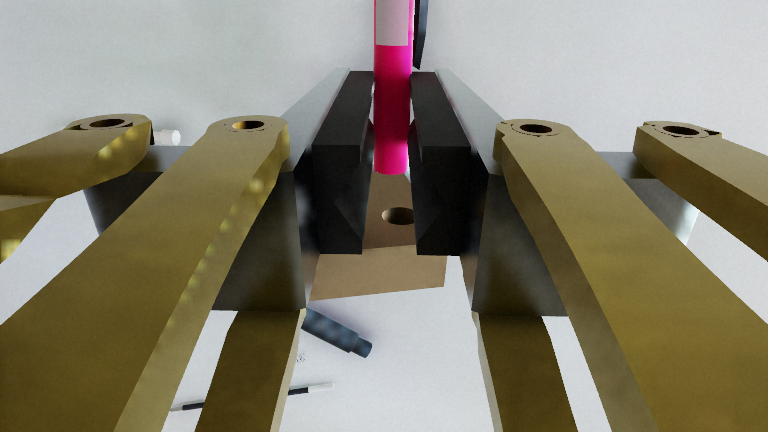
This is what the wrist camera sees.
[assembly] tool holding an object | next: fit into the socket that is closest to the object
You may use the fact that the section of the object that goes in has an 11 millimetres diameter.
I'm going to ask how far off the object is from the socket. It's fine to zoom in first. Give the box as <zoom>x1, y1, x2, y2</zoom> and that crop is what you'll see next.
<zoom>260, 20, 490, 250</zoom>
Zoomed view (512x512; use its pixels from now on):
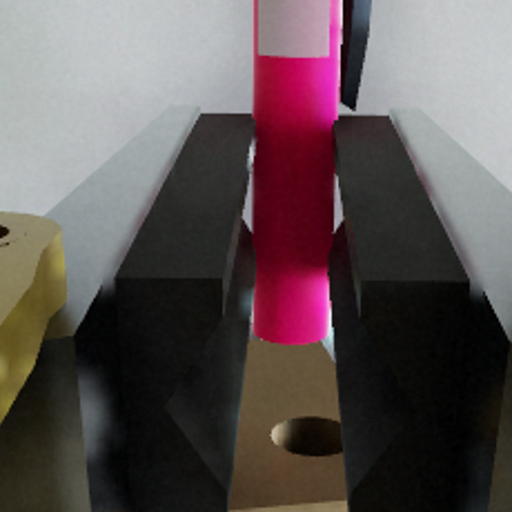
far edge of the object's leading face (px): (291, 317)
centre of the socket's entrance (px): (313, 435)
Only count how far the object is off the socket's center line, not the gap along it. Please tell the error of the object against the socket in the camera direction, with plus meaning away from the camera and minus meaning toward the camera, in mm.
+2.3 mm
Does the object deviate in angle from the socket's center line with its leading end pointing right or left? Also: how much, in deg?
1° right
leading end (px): (290, 330)
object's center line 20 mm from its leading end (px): (293, 189)
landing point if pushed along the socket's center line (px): (287, 427)
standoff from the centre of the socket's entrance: 15.6 mm
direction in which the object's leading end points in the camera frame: [-0.01, 0.89, 0.46]
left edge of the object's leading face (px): (252, 329)
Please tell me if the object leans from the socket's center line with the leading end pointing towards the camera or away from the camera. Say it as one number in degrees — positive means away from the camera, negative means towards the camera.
-1
